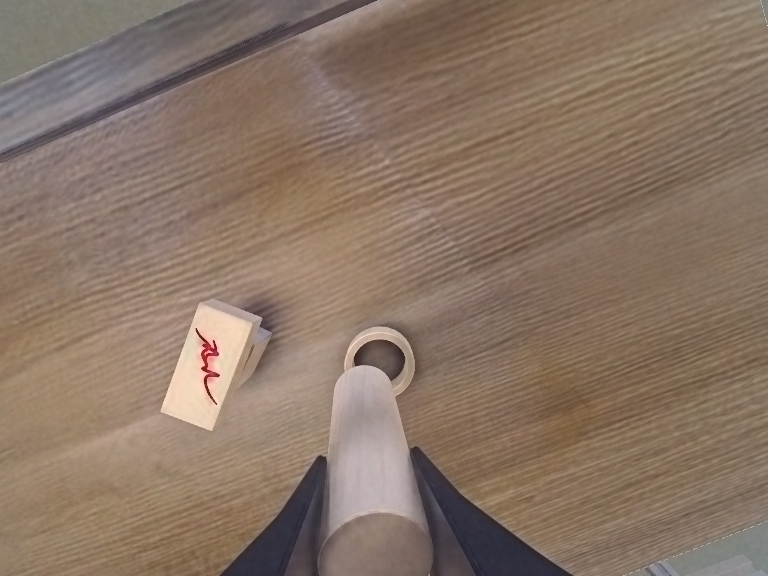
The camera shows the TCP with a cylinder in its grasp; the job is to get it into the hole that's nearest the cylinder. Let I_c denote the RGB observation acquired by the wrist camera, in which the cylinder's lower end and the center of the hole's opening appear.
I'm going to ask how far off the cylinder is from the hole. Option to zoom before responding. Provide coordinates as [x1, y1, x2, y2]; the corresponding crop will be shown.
[180, 260, 490, 570]
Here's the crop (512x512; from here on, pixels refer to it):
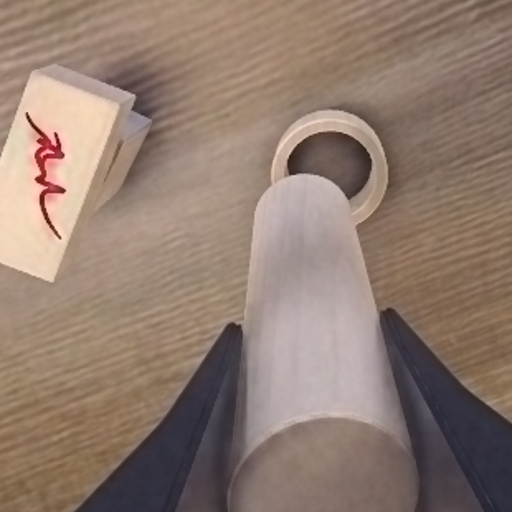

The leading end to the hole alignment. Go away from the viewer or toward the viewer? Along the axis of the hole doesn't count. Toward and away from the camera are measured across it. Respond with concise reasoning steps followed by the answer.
Leading end at (303, 219), hole at (329, 176)
Gap along the axis ≈ 30.2 mm
Pushed straight in, it lands at (307, 185)
Its miss has a component of 10.9 px away from the viewer
Scale that way ≈ 2.7 px/mm
Offset = 10.9 / 2.7 = 4.0 mm
So: toward

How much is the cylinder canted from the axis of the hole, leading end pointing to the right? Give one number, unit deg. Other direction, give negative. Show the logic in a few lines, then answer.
Leading end at (303, 219)
50 mm back along its center line: (310, 326)
If it were straight, that would be at (293, 310)
The difference has a component of 18.7 px to the right
At about 4.49 px/mm, that's 18.7 / 4.49 = 4.2 mm
Its rear end leans asin(4.2 / 50) = 5° that way, so its leading end points to the left
So: -5

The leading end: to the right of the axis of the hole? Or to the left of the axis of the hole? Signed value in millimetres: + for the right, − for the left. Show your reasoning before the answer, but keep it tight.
Leading end at (303, 219), hole at (329, 176)
Gap along the axis ≈ 30.2 mm
Pushed straight in, it lands at (307, 185)
Its miss has a component of 21.9 px to the left
Scale that way ≈ 2.78 px/mm
Offset = 21.9 / 2.78 = 7.9 mm
So: -7.9

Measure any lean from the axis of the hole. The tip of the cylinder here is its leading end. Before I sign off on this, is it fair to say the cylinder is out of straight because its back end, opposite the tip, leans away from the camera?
Yes

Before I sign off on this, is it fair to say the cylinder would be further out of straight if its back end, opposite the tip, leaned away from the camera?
Yes

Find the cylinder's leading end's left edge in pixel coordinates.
(254, 219)

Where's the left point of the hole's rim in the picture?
(282, 173)

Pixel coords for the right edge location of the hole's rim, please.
(376, 178)

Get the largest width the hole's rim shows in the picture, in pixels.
93

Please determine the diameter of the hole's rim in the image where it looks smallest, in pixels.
89

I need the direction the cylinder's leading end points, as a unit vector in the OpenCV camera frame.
[-0.09, -0.18, 0.98]

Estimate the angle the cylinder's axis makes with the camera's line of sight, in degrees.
27
